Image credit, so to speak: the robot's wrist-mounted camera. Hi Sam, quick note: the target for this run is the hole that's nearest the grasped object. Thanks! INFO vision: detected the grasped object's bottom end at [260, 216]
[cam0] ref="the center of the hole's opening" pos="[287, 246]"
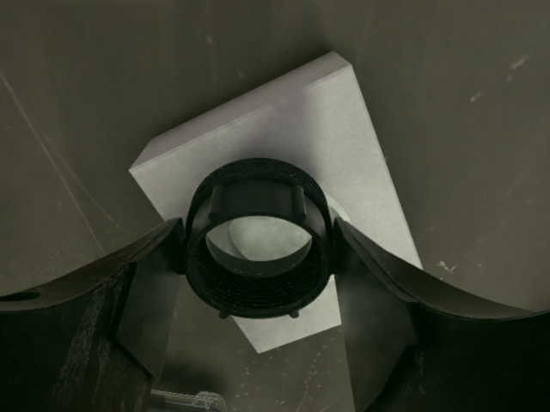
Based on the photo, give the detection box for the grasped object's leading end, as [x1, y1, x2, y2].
[192, 156, 328, 265]

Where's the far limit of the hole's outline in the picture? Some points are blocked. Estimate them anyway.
[289, 293]

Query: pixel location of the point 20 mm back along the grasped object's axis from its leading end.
[259, 248]

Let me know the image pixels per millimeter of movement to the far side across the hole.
1.7

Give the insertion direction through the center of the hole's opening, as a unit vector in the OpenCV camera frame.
[-0.04, -0.48, 0.88]

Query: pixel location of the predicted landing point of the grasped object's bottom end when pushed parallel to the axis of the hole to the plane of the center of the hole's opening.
[260, 200]

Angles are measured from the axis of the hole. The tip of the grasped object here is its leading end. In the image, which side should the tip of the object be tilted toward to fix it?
Left

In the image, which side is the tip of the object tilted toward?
Right

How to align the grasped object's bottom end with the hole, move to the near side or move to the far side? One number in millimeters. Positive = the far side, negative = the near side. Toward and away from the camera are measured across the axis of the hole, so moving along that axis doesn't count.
25.5

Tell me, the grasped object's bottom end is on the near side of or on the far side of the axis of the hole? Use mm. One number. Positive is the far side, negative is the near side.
-25.5

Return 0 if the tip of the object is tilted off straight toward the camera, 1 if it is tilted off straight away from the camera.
0

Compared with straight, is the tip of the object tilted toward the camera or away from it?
The tip is tilted 6° toward the camera.
